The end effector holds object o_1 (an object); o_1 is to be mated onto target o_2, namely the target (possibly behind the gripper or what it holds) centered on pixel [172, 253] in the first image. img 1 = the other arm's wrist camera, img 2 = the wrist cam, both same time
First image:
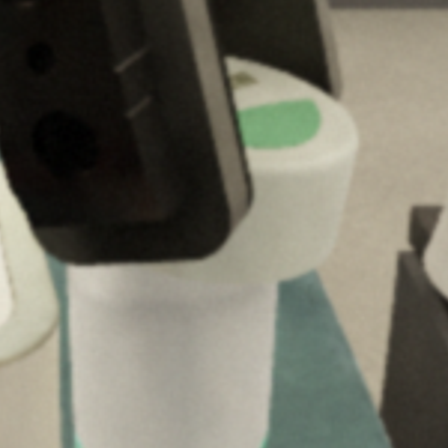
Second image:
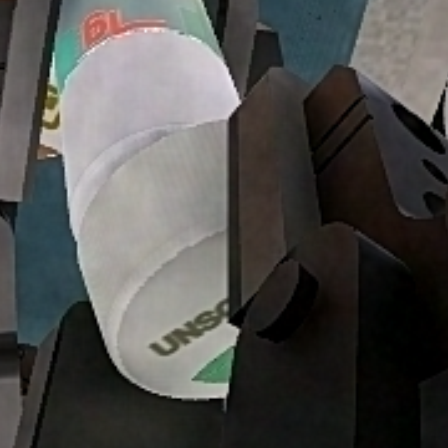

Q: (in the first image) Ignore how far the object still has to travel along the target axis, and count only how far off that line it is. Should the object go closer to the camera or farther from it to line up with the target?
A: Closer
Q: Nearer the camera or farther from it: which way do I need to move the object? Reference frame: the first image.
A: Nearer the camera.
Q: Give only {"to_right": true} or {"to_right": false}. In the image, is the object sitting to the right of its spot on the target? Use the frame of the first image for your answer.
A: {"to_right": true}
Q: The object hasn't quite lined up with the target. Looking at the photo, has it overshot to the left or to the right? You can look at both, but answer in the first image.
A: It has overshot to the right.
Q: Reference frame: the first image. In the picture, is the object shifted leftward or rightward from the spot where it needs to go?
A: It's shifted rightward.
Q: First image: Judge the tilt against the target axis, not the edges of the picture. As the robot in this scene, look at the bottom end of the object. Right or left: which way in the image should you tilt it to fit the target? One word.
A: right
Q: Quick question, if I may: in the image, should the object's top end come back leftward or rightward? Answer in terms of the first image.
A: It should come back 9° leftward.
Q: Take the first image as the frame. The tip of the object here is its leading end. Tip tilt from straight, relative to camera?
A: 4° away from the camera.
